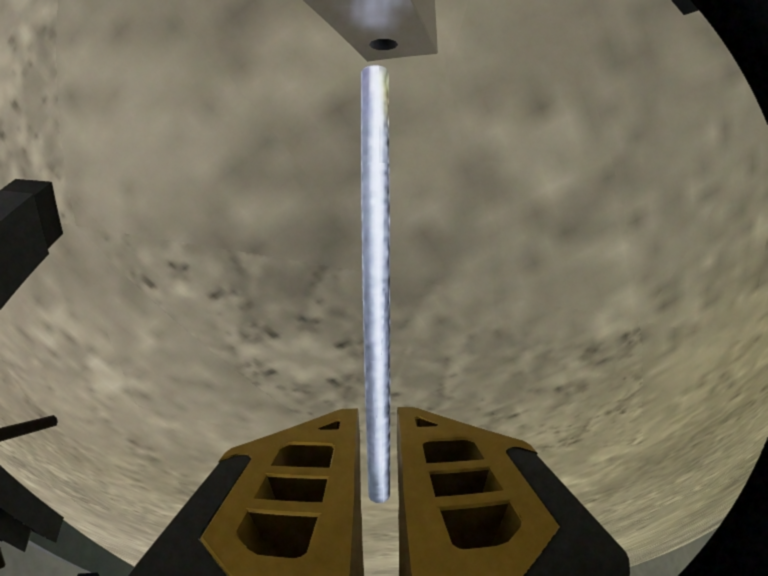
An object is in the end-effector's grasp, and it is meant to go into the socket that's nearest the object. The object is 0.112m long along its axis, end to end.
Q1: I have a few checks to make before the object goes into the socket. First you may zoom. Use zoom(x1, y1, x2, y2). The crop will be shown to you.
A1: zoom(280, 0, 530, 250)
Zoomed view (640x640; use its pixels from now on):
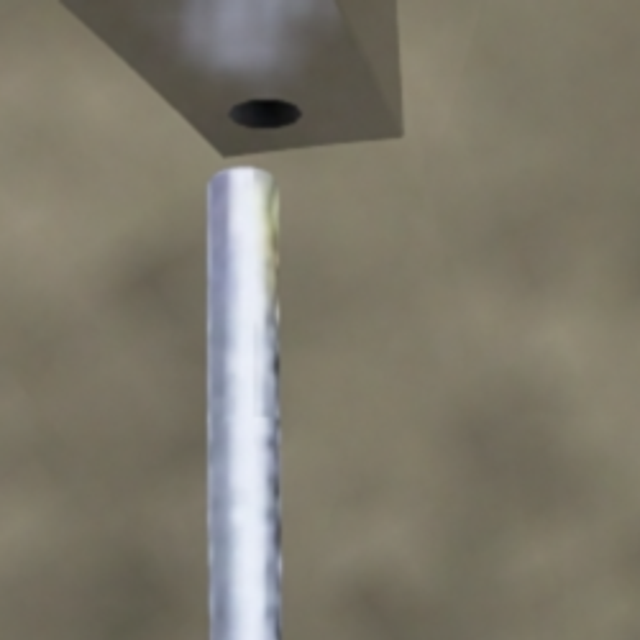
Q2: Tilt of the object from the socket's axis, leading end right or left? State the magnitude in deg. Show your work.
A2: Leading end at [242, 177]
30 mm back along its center line: [244, 506]
If it were straight, that would be at [246, 505]
The difference has a component of 1.3 px left
At about 11.66 px/mm, that's 1.3 / 11.66 = 0.1 mm
Its rear end leans asin(0.1 / 30) = 0° that way
Answer: 0 degrees
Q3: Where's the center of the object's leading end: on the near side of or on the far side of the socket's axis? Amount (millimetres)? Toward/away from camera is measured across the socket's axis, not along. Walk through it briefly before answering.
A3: Leading end at [242, 177], socket at [265, 114]
Gap along the axis ≈ 8.4 mm
Pushed straight in, it lands at [242, 96]
Its miss has a component of 17.9 px to the near side
Scale that way ≈ 4.48 px/mm
Offset = 17.9 / 4.48 = 4.0 mm
Answer: 4.0 mm to the near side
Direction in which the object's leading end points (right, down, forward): [-0.01, -0.98, -0.20]
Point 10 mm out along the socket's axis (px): [266, 208]
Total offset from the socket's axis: 4.5 mm
